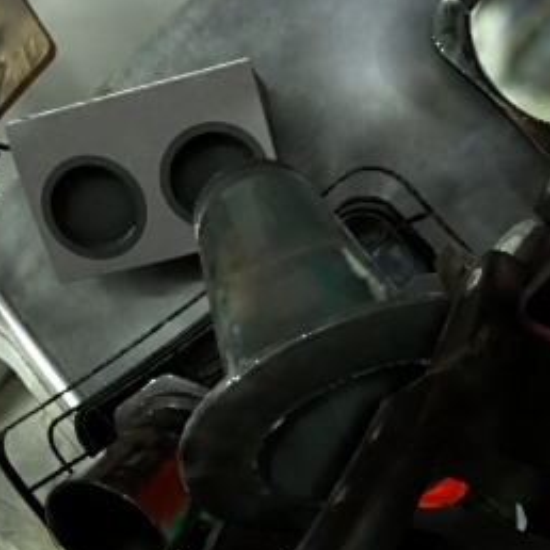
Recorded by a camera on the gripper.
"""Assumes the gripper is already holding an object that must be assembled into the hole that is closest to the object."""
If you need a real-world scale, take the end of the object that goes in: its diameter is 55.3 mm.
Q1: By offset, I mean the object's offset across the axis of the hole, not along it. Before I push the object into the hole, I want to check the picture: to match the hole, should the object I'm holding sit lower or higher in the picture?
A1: lower
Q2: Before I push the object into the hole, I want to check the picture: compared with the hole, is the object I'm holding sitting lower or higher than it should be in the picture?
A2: higher
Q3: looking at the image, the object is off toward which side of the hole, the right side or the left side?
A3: the right side
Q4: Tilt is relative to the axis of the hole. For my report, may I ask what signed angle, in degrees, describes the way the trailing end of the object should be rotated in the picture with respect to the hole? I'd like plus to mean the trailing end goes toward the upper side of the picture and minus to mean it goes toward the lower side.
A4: +7°
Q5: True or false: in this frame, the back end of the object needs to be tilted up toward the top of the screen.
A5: True
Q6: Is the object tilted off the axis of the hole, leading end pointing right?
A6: No
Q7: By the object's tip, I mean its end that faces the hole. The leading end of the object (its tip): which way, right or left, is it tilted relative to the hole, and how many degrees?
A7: Left, 3°
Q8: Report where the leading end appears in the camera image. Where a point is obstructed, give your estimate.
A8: [257, 218]
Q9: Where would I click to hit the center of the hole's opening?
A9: [215, 177]
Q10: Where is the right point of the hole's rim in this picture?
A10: [261, 176]
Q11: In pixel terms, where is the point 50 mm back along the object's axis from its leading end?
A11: [287, 281]
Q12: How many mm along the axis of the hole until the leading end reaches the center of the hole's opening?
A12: Can't tell exactly from this far: about 67 to 98 mm. A closer look would help.
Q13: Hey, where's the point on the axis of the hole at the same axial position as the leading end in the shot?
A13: [226, 230]
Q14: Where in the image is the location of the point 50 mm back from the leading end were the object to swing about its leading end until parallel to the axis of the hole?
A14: [278, 267]
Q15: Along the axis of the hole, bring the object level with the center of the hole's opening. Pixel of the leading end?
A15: [237, 168]
